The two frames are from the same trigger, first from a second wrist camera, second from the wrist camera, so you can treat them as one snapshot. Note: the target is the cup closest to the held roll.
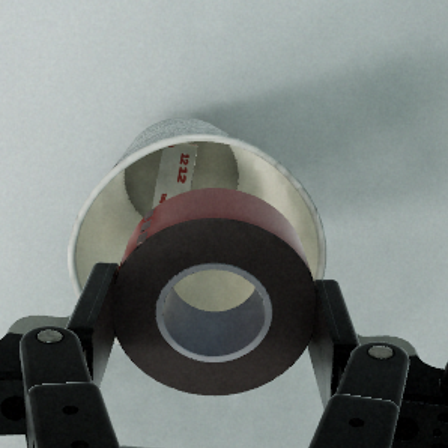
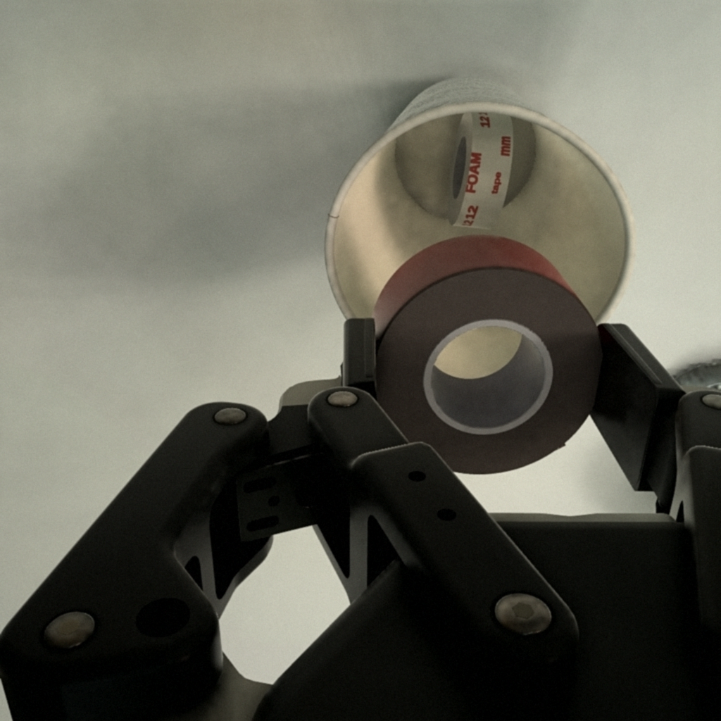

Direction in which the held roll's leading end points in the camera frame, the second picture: [0.00, -0.43, 0.90]
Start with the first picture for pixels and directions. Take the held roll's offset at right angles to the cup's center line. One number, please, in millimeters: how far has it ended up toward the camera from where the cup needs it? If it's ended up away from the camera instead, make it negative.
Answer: +7.8 mm
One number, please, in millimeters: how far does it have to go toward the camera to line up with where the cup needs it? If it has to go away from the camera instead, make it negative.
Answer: -7.8 mm
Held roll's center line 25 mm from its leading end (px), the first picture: (213, 313)
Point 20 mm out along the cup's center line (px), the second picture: (479, 286)
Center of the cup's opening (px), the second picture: (476, 259)
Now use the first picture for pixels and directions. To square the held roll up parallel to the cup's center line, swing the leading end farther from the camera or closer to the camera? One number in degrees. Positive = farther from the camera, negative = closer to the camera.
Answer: +2
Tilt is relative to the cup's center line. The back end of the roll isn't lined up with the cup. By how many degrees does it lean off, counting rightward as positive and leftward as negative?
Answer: -7°
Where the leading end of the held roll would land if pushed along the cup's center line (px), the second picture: (469, 286)
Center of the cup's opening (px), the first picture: (199, 261)
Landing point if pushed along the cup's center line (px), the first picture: (204, 238)
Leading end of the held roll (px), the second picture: (473, 335)
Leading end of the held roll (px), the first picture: (213, 272)
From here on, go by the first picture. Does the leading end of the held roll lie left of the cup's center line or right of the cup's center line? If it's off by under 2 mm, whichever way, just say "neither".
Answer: Right
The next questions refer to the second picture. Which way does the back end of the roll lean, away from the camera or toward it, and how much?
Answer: Toward the camera, 3 degrees.
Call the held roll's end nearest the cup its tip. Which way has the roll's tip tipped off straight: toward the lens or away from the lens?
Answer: Away from the lens, by 3°.
